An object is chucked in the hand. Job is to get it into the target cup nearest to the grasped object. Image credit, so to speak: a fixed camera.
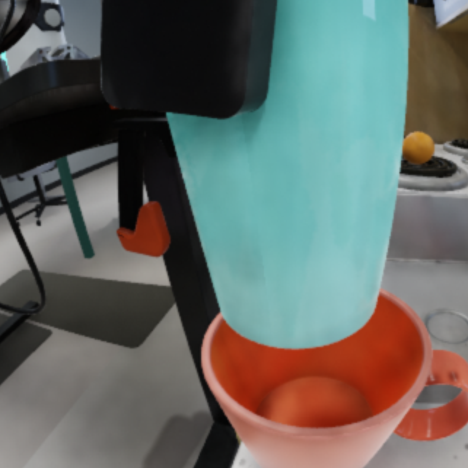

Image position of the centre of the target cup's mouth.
(317, 335)
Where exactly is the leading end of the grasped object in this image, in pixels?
(298, 297)
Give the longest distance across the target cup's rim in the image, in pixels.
214
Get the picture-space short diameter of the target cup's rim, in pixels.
147
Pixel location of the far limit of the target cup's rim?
(314, 278)
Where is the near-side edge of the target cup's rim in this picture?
(318, 427)
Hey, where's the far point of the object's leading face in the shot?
(298, 260)
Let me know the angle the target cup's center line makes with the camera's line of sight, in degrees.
49
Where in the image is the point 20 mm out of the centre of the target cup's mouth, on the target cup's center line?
(317, 265)
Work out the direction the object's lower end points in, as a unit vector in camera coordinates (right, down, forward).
[0.12, 0.88, 0.46]
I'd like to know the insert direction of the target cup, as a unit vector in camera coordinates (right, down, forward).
[0.12, 0.88, 0.46]
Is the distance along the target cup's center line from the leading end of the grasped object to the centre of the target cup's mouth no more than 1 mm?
no
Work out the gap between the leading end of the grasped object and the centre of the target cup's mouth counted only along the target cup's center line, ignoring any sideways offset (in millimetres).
10.2
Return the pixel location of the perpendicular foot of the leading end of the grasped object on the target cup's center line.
(317, 302)
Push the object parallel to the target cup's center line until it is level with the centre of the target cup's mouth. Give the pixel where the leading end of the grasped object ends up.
(299, 330)
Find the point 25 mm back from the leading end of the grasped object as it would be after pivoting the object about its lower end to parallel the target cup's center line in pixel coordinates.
(292, 195)
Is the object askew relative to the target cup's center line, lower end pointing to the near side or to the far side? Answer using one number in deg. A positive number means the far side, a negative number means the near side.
0
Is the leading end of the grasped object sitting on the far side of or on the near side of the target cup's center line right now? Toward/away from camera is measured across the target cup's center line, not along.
far side
